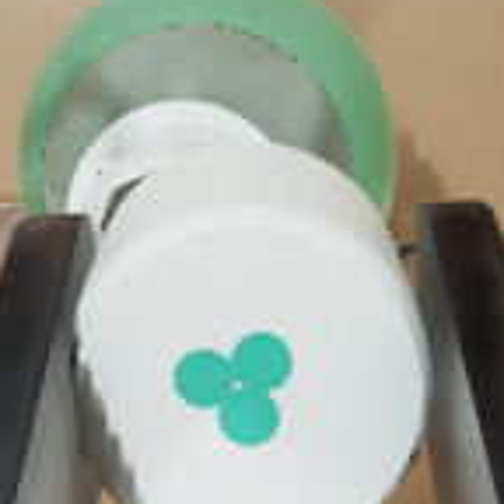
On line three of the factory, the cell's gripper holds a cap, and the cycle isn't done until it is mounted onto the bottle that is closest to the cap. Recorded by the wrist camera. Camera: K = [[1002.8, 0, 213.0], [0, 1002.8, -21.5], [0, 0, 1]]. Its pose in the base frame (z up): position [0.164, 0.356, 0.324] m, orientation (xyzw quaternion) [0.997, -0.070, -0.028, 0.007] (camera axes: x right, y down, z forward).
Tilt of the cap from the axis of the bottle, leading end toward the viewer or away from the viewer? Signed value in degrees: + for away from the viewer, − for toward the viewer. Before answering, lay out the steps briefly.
If it were straight, the cap would be seen about 18° from end-on
It's seen about 24° from end-on
Its tail end leans 24 - 18 = 6° away from the viewer, so its leading end points toward the viewer
Final answer: -6
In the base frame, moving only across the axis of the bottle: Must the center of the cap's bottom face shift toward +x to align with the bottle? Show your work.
Move to the right ≈ -9.2 mm, along [0.94, -0.34, 0.00]
Move away from the viewer ≈ 5.1 mm, along [-0.34, -0.94, 0.00]
x: -9.2 × 0.94 + 5.1 × -0.34 = -10.4 mm
Final answer: no
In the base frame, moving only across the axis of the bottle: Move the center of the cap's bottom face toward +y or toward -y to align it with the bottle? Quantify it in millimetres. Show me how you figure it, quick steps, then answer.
Move to the right ≈ -9.2 mm, along [0.94, -0.34, 0.00]
Move away from the viewer ≈ 5.1 mm, along [-0.34, -0.94, 0.00]
y: -9.2 × -0.34 + 5.1 × -0.94 = -1.7 mm
Final answer: -y, 1.7 mm
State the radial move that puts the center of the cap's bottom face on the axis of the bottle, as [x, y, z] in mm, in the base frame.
[-10.4, -1.7, 0.0]
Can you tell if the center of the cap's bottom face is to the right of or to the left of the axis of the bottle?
right
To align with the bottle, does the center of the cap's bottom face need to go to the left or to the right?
left
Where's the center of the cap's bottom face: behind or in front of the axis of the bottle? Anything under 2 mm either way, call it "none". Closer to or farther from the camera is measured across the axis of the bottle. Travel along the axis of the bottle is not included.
in front
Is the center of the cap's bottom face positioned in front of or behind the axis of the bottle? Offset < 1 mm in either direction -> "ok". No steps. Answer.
in front
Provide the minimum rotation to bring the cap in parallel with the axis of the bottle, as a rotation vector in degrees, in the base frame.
[-6, 0, 0]
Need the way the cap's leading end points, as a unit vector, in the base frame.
[-0.01, 0.10, -0.99]
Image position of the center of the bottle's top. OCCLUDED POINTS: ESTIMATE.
[166, 257]
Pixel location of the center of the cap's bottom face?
[247, 291]
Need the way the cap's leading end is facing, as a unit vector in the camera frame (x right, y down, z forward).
[0.03, -0.12, 0.99]
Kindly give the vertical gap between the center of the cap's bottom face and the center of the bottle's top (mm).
21.1 mm
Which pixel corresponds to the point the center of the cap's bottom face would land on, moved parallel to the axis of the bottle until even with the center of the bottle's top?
[250, 232]
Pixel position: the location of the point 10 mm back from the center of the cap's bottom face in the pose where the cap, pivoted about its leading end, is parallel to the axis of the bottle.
[245, 328]
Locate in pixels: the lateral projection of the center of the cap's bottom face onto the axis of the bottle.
[144, 320]
